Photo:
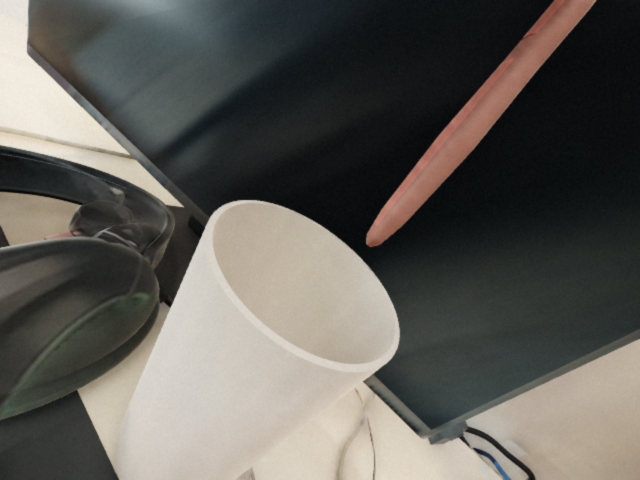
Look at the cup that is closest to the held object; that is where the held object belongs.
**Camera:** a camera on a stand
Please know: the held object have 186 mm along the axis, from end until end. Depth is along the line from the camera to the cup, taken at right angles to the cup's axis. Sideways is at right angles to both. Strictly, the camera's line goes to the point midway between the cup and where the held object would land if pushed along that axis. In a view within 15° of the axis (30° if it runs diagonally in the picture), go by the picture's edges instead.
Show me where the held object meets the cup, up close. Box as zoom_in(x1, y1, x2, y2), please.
zoom_in(130, 110, 500, 480)
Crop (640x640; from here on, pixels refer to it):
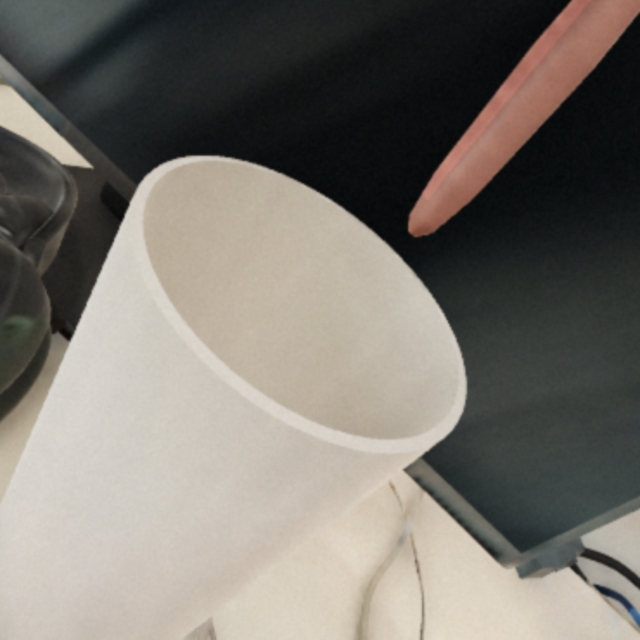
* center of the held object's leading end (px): [411, 233]
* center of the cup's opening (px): [318, 265]
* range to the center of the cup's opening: 8.1 cm
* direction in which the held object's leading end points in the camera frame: [-0.60, 0.77, 0.23]
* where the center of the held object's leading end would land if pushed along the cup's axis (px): [377, 274]
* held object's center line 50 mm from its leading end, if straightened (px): [589, 24]
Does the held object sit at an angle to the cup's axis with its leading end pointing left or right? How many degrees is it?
left, 1 degree
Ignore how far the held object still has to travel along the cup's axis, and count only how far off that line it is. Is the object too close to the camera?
No.
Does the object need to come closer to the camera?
Yes.
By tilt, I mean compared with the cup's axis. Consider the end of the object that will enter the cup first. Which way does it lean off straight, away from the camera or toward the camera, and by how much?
Toward the camera, 9°
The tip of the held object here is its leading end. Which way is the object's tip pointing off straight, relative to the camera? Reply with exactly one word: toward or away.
toward
